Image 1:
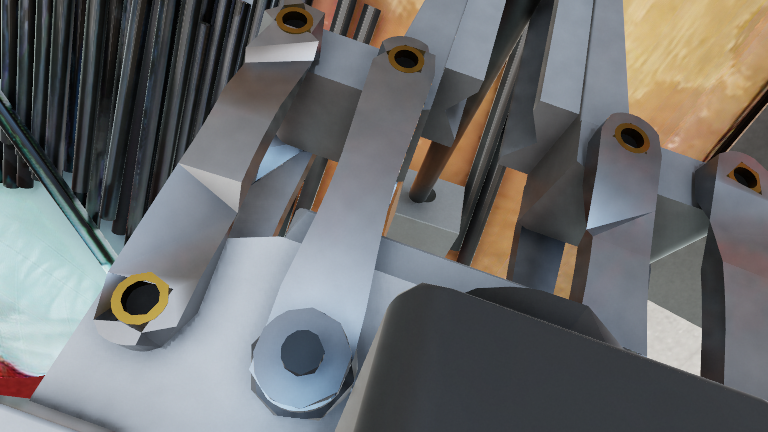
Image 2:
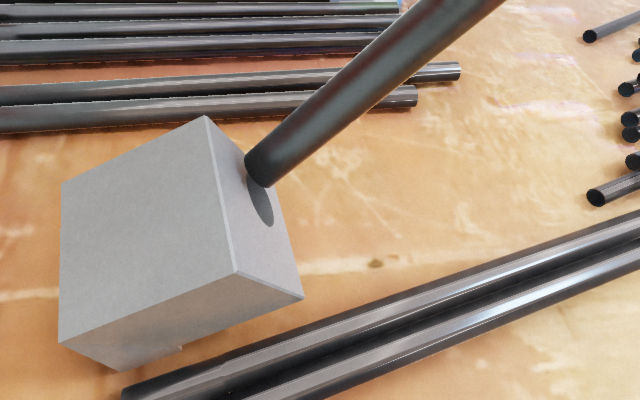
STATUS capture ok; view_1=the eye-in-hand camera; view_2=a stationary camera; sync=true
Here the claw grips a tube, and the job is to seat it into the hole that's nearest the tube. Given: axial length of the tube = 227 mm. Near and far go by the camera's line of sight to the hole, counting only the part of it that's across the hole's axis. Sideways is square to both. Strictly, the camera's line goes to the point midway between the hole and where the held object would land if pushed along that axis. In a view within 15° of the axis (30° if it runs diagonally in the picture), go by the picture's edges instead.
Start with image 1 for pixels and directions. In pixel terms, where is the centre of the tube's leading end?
(417, 195)
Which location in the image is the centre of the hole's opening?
(423, 192)
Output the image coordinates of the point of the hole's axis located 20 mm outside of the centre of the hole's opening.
(432, 171)
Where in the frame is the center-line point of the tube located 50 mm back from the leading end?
(434, 161)
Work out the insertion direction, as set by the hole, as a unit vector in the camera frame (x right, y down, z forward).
[-0.23, 0.61, 0.76]
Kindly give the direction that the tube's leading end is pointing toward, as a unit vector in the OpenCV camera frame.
[-0.10, 0.30, 0.95]
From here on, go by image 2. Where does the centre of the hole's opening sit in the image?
(260, 198)
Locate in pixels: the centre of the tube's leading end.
(259, 169)
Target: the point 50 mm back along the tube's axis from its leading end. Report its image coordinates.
(418, 36)
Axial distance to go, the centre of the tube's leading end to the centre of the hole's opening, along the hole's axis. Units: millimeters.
4.4 mm
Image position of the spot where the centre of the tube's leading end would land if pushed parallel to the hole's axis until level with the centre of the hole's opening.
(244, 176)
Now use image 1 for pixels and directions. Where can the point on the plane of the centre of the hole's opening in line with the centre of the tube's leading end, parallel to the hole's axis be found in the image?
(415, 199)
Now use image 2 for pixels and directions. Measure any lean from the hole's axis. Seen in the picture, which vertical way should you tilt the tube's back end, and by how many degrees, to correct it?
Down, 13°
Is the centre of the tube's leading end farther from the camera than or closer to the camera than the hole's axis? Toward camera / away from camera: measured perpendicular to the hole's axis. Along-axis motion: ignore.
closer
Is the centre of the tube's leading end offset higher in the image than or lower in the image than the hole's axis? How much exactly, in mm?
higher, 7.3 mm
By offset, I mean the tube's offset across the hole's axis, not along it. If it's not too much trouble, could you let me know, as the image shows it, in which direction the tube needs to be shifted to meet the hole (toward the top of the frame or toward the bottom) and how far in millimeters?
Toward the bottom of the frame, 7.3 mm
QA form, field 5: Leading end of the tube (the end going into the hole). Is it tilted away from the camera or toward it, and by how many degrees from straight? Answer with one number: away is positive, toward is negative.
18°
